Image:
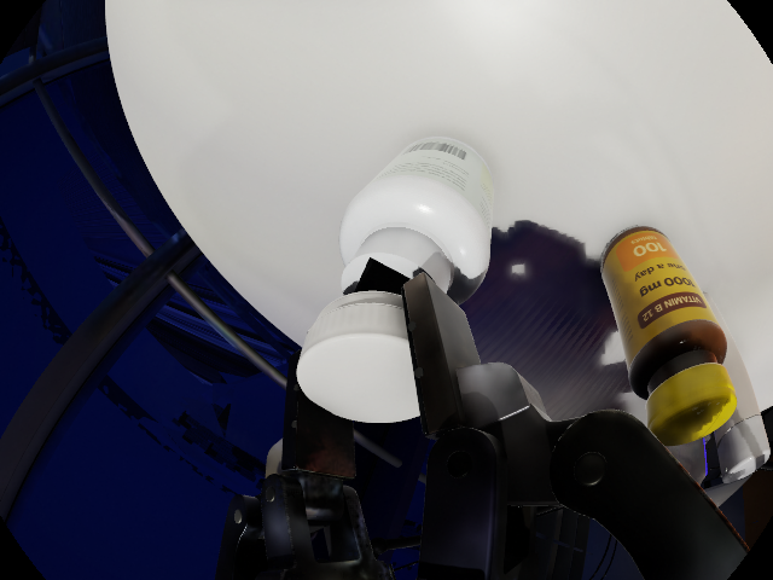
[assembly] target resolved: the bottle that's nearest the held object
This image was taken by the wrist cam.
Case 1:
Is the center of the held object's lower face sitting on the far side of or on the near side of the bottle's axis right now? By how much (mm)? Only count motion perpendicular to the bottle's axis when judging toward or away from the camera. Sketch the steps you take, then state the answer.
Leading end at [375, 340], bottle at [389, 297]
Gap along the axis ≈ 11.6 mm
Pushed straight on, it lands at [388, 312]
Its miss has a component of 14.7 px to the far side
Scale that way ≈ 2.2 px/mm
Offset = 14.7 / 2.2 = 6.7 mm
=> far side, 6.7 mm
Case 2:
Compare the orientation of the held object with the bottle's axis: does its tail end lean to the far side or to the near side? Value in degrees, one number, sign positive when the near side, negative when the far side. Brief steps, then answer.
Leading end at [375, 340]
10 mm back along its center line: [373, 367]
If it were straight, that would be at [363, 367]
The difference has a component of 2.9 px to the near side
At about 1.87 px/mm, that's 2.9 / 1.87 = 1.6 mm
Its tail end leans asin(1.6 / 10) = 9° that way, so its leading end points to the far side
=> 9
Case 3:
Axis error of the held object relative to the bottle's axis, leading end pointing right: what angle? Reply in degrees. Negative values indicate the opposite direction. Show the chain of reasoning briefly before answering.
Leading end at [375, 340]
10 mm back along its center line: [373, 367]
If it were straight, that would be at [363, 367]
The difference has a component of 9.2 px right
At about 3.71 px/mm, that's 9.2 / 3.71 = 2.5 mm
Its tail end leans asin(2.5 / 10) = 14° that way, so its leading end points left
=> -14
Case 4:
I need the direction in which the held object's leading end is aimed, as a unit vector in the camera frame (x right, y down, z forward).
[0.03, -0.61, 0.79]
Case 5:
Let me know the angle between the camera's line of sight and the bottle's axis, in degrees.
46°
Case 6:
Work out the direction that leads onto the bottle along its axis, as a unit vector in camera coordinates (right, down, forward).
[0.31, -0.64, 0.71]
